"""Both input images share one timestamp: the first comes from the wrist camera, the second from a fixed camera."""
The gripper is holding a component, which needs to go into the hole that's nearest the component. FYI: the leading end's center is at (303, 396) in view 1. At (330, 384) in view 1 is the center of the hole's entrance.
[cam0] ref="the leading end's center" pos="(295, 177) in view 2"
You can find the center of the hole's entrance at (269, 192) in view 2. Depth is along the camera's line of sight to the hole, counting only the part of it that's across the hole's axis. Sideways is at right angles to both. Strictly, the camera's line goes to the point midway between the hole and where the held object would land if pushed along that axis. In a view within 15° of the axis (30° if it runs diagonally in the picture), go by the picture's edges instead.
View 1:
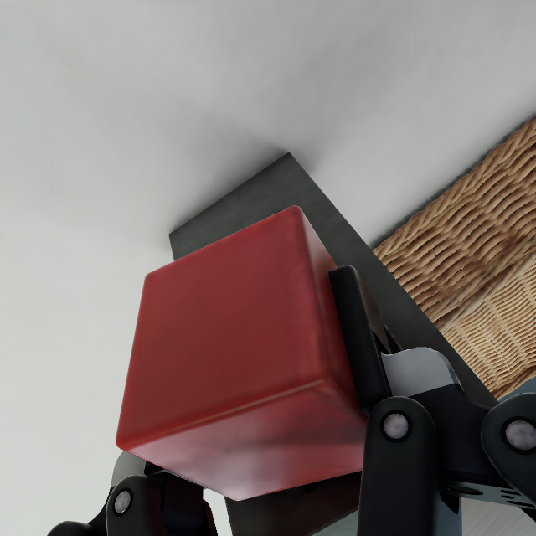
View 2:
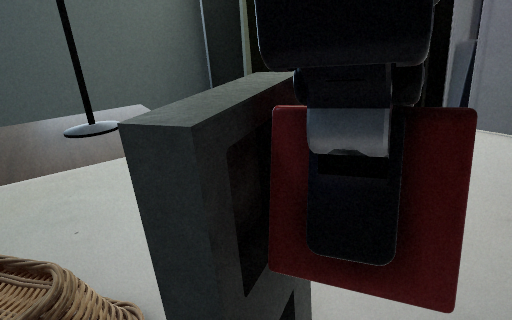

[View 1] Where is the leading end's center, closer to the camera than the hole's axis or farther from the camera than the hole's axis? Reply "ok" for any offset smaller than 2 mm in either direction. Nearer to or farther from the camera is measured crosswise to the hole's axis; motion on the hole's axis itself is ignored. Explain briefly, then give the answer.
View 1: leading end at (303, 396), hole at (330, 384)
View 2: leading end at (295, 177), hole at (269, 192)
Let g be the gap along the axis, d the offset away from view 1's camera, and s the offset to the right in view 1
s ≈ -8.6 mm
In view 1 it looks 2.9 mm out along the axis: 0.54 g + 0.84 d + 0.05 s = 2.9
In view 2 it looks 8.3 mm out along the axis: 0.93 g + 0.27 d - 0.25 s = 8.3
Solving: g = 6.7 mm, d = -0.4 mm
Final answer: ok
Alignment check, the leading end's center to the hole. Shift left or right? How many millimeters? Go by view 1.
8.6 mm right
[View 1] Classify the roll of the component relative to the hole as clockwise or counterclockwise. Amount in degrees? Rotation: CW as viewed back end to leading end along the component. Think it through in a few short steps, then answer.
Across its leading end, its midline runs from (234, 418) to (381, 372)
Matched to the hole, that would run from (236, 437) to (373, 354)
So it's rolled about 15° clockwise
Final answer: 15° clockwise
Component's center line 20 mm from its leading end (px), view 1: (272, 367)
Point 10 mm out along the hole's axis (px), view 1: (318, 370)
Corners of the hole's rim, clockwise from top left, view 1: (245, 364), (361, 291), (448, 411), (290, 502)
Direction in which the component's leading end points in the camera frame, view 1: [0.47, 0.59, 0.65]
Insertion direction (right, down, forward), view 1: [0.47, 0.59, 0.65]
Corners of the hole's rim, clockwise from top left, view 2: (225, 149), (289, 104), (295, 217), (244, 300)
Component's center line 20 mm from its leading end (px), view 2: (352, 183)
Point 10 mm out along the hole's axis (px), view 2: (297, 196)
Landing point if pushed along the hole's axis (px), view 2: (277, 175)
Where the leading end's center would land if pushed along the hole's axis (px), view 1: (312, 405)
